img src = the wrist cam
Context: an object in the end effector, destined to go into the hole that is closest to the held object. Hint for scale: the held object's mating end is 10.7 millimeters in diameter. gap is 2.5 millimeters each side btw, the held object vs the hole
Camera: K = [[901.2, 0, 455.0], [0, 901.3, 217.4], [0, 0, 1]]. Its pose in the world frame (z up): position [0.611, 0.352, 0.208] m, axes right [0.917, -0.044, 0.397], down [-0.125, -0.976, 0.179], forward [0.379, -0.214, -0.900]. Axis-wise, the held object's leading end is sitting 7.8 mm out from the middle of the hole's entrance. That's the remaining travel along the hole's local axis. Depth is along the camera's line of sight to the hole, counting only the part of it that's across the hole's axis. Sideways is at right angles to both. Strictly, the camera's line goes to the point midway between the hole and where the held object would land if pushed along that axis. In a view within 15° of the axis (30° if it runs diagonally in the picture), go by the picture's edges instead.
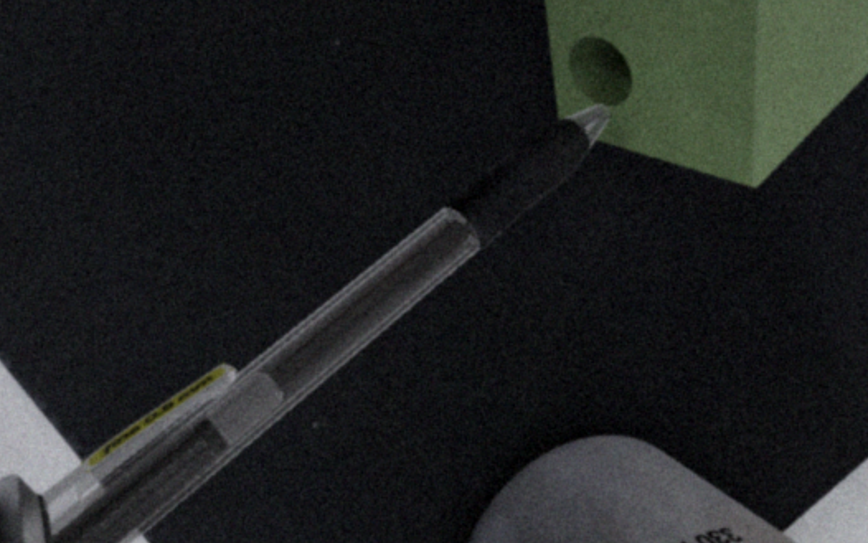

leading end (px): (604, 110)
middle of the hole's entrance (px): (599, 71)
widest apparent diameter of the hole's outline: 76 px
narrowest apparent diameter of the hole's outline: 54 px
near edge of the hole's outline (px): (621, 54)
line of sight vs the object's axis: 55 degrees
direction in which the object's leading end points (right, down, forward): [0.72, -0.58, 0.39]
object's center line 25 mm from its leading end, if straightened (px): (525, 173)
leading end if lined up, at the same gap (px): (576, 89)
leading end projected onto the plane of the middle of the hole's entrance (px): (626, 93)
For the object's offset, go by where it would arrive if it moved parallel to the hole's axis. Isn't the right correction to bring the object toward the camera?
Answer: No
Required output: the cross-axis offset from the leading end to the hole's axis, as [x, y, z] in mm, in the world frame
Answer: [-3.4, 4.3, -4.7]
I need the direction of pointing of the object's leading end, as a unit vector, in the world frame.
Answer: [0.88, 0.45, -0.17]
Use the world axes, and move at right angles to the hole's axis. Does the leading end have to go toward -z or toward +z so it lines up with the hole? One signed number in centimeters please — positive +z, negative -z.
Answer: -0.47
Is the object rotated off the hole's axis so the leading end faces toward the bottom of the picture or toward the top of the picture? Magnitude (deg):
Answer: up, 1 degree
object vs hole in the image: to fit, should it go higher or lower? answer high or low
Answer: high
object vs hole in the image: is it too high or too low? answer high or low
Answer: low
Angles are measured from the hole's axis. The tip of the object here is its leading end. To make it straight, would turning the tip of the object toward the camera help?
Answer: No
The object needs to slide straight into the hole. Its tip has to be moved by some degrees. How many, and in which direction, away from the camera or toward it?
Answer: 9 degrees, away from the camera.
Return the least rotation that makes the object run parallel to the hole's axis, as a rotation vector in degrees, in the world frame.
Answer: [-4, 7, -4]
